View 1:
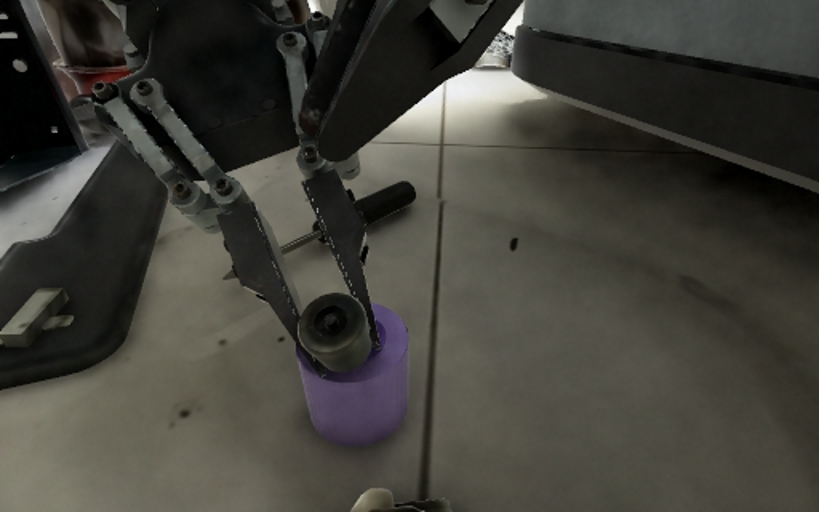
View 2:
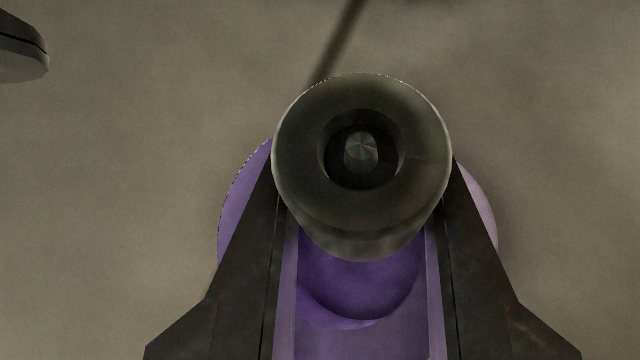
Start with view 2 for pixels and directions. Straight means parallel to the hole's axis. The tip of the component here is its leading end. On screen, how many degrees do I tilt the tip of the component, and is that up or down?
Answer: 15°, up
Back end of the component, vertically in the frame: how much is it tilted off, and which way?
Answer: 15°, up
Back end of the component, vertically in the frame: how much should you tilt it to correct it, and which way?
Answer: 15°, down
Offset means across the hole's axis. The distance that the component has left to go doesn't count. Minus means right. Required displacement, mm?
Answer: 4 mm
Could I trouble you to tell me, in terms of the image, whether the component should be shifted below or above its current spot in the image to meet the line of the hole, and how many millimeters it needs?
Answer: Below, 6 mm
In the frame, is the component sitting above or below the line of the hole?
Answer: Above
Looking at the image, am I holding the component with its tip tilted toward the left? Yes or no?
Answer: Yes
